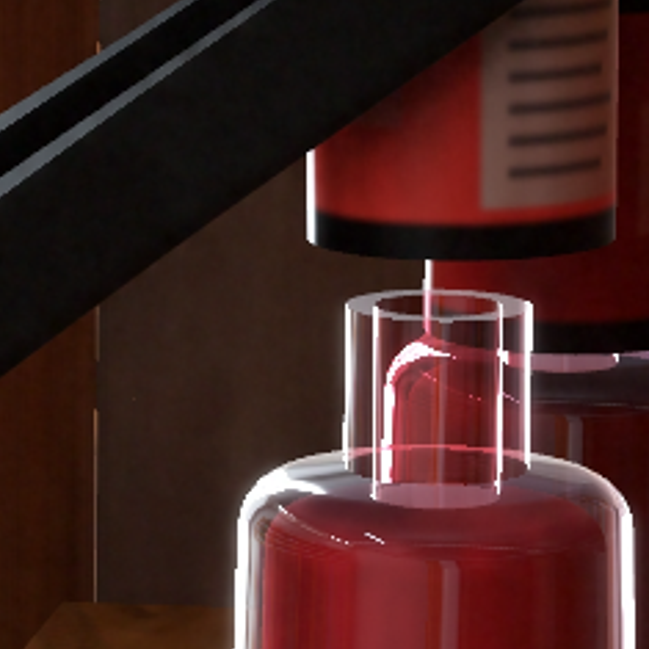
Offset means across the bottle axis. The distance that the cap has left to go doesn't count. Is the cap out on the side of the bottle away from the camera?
Yes

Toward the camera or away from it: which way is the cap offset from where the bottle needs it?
Away

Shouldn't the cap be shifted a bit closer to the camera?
Yes

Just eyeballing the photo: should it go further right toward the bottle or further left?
It should go further left.
